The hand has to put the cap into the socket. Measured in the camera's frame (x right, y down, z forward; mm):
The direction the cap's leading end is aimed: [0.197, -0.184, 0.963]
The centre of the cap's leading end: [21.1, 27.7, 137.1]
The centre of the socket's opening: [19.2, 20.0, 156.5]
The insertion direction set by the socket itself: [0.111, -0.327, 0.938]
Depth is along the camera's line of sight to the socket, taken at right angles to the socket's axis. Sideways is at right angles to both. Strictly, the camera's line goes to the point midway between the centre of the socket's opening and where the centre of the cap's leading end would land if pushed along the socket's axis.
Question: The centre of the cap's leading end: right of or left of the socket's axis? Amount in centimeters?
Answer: Right, 0.4 cm

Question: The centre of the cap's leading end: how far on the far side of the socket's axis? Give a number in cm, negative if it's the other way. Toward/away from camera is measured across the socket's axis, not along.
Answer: 0.1

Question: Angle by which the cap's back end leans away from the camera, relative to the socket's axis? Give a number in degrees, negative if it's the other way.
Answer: -9
